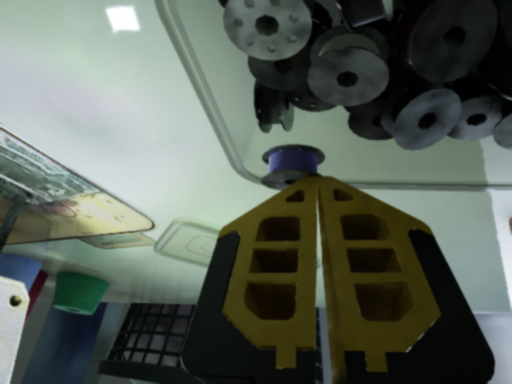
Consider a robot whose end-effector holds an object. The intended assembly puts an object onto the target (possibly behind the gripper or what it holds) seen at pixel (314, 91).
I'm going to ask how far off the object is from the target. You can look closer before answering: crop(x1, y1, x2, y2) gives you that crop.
crop(220, 40, 400, 220)
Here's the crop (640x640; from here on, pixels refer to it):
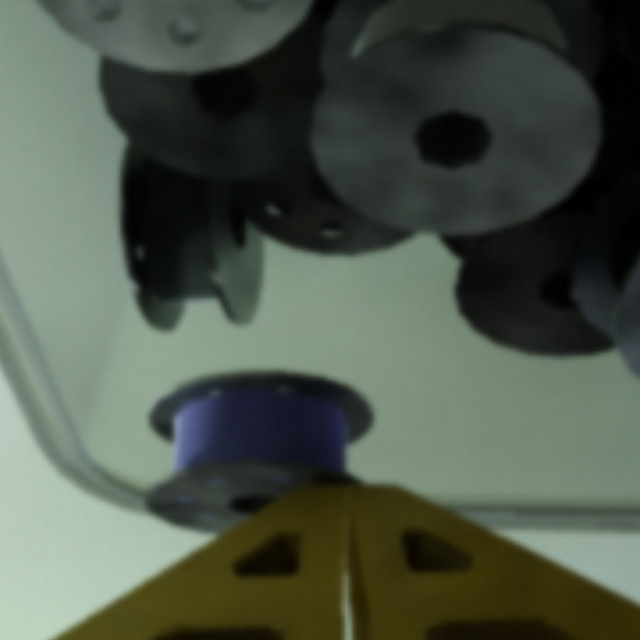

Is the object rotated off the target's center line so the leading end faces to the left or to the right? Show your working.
Leading end at (260, 415)
10 mm back along its center line: (259, 517)
If it were straight, that would be at (249, 508)
The difference has a component of 10.3 px to the right
At about 11.07 px/mm, that's 10.3 / 11.07 = 0.9 mm
Its tail end leans asin(0.9 / 10) = 5° that way, so its leading end points to the left
Answer: Left

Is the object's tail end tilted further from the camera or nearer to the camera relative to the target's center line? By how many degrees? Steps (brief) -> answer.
Leading end at (260, 415)
10 mm back along its center line: (259, 517)
If it were straight, that would be at (249, 508)
The difference has a component of 10.9 px further from the camera
At about 5.44 px/mm, that's 10.9 / 5.44 = 2.0 mm
Its tail end leans asin(2.0 / 10) = 12° that way, so its leading end points nearer to the camera
Answer: Further, 12°

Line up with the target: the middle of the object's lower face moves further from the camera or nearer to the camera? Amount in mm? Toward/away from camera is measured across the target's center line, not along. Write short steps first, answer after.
Leading end at (260, 415), target at (337, 184)
Gap along the axis ≈ 22.6 mm
Pushed straight on, it lands at (282, 229)
Its miss has a component of 48.7 px further from the camera
Scale that way ≈ 6.98 px/mm
Offset = 48.7 / 6.98 = 7.0 mm
Answer: Nearer, 7.0 mm
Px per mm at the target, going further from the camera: 7.3
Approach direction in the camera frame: [0.14, -0.87, 0.46]
